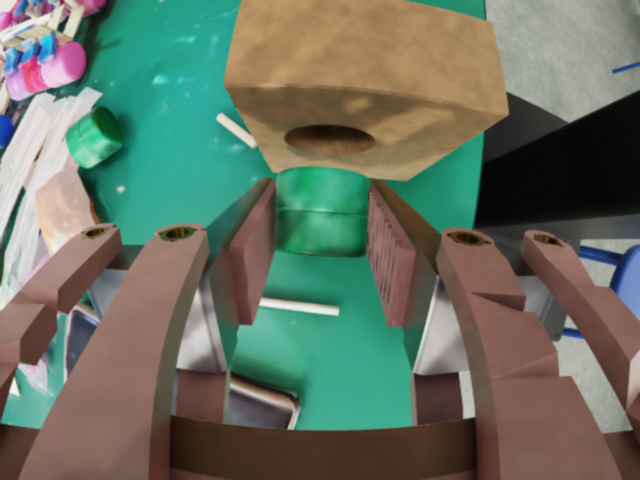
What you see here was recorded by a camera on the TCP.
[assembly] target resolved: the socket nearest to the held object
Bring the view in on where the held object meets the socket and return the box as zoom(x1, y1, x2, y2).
zoom(250, 50, 500, 300)
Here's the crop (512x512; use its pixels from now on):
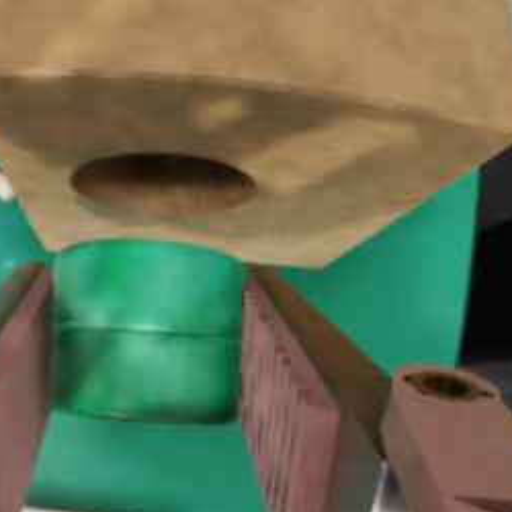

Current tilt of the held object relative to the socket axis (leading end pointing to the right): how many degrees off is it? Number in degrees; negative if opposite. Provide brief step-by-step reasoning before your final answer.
Leading end at (151, 258)
20 mm back along its center line: (142, 378)
If it were straight, that would be at (144, 378)
The difference has a component of 2.0 px to the left
At about 6.13 px/mm, that's 2.0 / 6.13 = 0.3 mm
Its tail end leans asin(0.3 / 20) = 1° that way, so its leading end points to the right
Answer: 1

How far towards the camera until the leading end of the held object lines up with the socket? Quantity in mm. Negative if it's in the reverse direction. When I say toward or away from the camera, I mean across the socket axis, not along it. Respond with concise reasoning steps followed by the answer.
Leading end at (151, 258), socket at (163, 187)
Gap along the axis ≈ 14.5 mm
Pushed straight in, it lands at (155, 176)
Its miss has a component of 10.5 px nearer to the camera
Scale that way ≈ 1.86 px/mm
Offset = 10.5 / 1.86 = 5.6 mm
Answer: -5.6
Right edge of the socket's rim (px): (257, 193)
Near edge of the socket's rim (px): (166, 152)
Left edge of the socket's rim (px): (69, 183)
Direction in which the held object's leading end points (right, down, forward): [0.07, -1.00, -0.01]
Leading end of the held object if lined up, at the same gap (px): (159, 265)
